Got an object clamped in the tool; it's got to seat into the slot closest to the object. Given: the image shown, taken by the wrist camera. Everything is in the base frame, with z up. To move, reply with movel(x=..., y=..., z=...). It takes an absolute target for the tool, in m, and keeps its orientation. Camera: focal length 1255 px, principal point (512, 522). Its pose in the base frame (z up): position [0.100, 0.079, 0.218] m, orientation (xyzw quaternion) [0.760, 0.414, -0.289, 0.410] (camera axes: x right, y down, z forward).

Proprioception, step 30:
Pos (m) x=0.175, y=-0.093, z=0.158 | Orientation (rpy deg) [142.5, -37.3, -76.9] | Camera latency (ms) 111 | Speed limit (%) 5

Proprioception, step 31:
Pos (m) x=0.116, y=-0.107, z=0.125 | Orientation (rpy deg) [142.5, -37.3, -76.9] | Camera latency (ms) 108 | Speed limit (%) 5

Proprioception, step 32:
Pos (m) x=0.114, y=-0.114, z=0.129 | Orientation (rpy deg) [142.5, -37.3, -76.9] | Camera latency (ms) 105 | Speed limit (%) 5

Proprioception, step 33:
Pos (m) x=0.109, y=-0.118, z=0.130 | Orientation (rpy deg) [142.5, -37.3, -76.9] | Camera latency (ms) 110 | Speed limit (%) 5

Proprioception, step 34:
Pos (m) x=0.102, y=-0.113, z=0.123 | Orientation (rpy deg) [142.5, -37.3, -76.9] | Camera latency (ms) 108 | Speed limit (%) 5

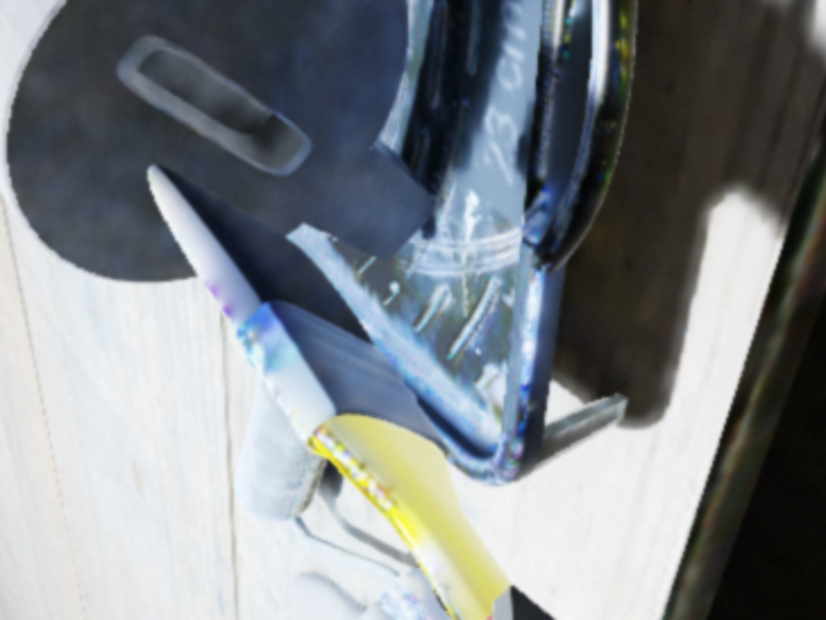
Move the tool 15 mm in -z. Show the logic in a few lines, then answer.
Now at x=0.102, y=-0.113, z=0.123
Move by x=0.000, y=0.000, z=-0.015
x: 0.102 + 0.000 = 0.102
y: -0.113 + 0.000 = -0.113
z: 0.123 - 0.015 = 0.108
Answer: movel(x=0.102, y=-0.113, z=0.108)

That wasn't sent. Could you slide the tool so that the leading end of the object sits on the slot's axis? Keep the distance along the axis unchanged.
movel(x=0.098, y=-0.101, z=0.116)

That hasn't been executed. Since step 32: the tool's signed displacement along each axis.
x=-0.012, y=0.001, z=-0.006
